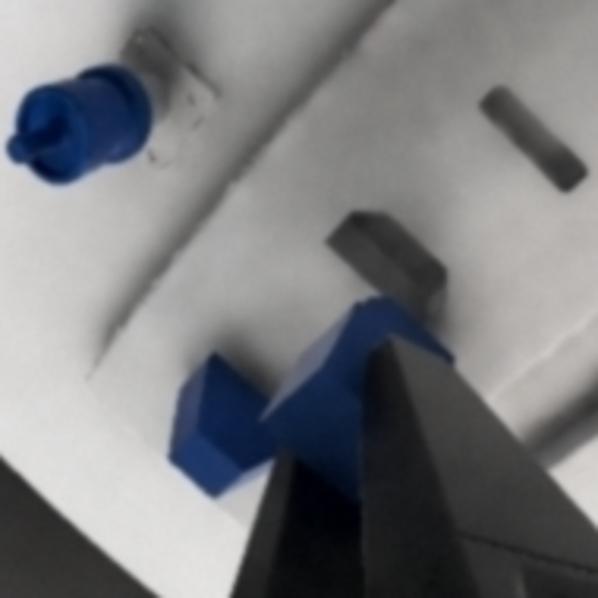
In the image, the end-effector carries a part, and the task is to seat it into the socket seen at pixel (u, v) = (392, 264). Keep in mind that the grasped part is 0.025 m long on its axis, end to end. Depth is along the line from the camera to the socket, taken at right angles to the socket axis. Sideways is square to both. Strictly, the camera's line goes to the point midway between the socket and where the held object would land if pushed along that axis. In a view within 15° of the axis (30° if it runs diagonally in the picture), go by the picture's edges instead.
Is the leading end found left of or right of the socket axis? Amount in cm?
0.66 cm right
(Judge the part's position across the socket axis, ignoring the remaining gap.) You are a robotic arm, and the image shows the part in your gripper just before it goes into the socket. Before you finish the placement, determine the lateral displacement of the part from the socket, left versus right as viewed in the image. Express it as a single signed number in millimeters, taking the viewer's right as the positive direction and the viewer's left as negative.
+6.6 mm
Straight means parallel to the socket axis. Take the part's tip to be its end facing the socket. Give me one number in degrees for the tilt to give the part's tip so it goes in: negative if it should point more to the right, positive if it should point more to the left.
-1.5°
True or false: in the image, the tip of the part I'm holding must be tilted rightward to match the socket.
True
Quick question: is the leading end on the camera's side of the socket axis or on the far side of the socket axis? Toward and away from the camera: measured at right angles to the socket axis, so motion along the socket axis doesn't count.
Far side
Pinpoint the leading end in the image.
(403, 344)
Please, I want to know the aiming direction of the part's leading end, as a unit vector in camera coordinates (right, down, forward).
[0.17, -0.41, 0.90]
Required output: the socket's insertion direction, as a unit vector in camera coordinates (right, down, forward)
[0.18, -0.37, 0.91]
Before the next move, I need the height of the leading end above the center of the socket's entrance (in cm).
0.47
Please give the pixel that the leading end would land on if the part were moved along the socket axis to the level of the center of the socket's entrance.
(410, 329)
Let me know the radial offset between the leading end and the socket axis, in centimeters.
1.03
